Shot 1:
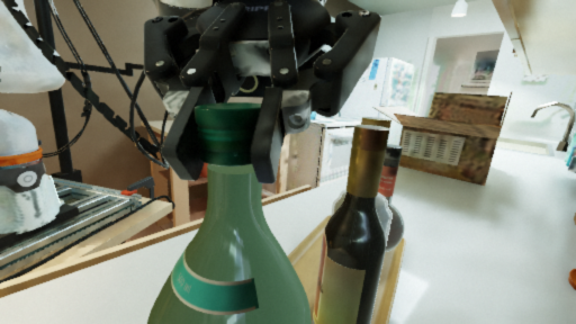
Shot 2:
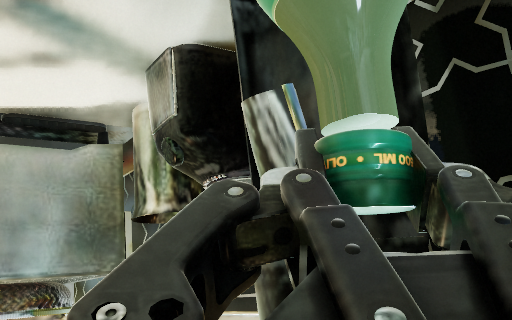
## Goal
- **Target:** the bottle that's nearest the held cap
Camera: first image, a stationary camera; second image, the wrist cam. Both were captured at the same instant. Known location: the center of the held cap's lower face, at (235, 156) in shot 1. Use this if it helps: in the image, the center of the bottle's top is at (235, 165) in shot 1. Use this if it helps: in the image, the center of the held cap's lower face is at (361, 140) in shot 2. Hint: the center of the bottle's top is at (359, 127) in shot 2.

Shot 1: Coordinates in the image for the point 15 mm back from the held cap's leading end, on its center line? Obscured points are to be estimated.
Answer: (233, 124)

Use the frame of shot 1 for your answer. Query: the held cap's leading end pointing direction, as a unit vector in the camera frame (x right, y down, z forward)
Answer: [0.00, 0.95, 0.30]

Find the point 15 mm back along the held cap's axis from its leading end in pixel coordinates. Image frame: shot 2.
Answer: (364, 185)

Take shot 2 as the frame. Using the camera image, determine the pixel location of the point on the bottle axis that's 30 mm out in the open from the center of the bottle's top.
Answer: (373, 218)

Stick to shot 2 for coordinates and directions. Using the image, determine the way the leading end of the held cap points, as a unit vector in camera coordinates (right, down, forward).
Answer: [-0.02, -0.98, 0.20]

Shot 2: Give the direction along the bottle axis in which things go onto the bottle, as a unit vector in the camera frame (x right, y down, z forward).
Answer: [-0.09, -0.97, 0.24]

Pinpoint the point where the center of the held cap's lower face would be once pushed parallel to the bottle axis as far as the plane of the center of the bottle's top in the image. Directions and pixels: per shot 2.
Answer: (359, 127)

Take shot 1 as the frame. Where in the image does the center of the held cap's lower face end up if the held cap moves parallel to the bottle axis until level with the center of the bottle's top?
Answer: (235, 165)

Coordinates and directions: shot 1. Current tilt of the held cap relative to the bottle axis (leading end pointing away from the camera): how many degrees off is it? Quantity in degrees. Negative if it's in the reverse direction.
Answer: 1

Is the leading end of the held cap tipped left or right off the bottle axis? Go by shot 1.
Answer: Right

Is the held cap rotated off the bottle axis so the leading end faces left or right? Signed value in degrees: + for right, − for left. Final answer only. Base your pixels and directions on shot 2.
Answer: 4

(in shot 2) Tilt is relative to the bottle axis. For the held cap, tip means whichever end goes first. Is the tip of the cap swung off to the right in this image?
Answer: Yes.

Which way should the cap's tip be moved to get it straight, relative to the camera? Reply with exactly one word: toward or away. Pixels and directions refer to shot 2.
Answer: away

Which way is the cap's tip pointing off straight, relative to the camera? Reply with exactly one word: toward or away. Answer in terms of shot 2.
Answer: toward
